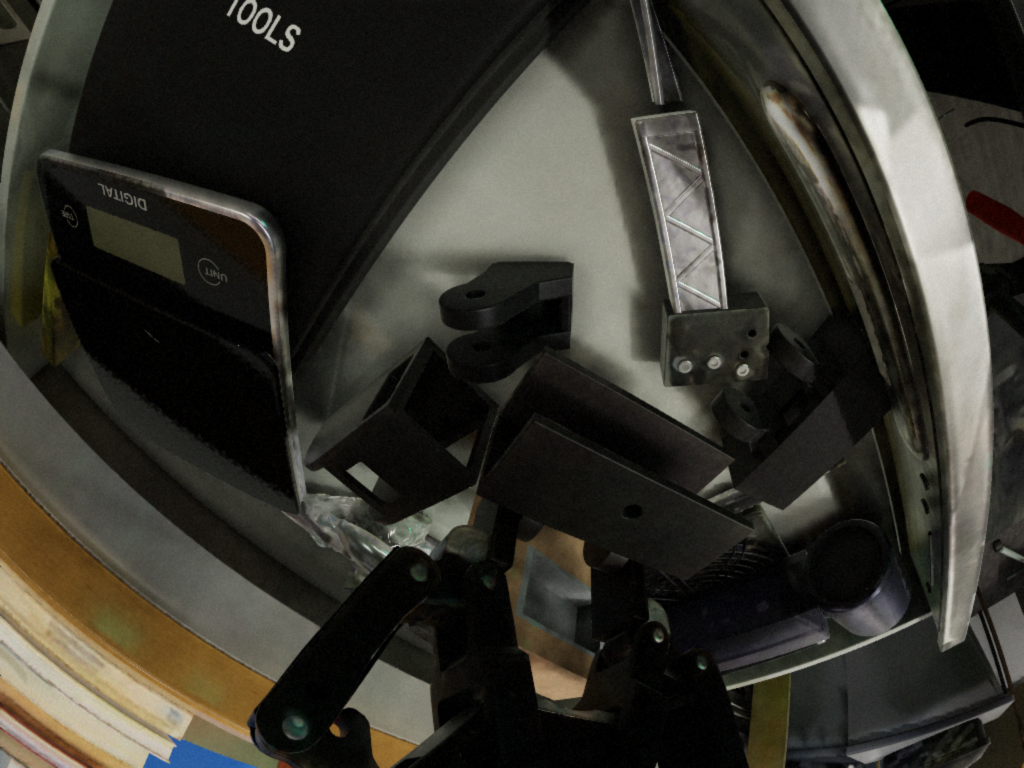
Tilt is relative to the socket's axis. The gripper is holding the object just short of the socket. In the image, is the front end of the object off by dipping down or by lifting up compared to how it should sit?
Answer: down
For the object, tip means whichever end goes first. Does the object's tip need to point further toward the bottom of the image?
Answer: No
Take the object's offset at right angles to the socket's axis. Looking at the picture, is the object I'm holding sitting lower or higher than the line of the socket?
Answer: higher
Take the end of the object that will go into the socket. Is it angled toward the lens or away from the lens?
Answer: Away from the lens
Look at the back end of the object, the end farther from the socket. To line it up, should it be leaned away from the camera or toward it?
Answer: Away
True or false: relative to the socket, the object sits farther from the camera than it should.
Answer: False
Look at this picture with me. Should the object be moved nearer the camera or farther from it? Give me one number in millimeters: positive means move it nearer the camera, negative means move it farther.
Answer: -8.3 mm
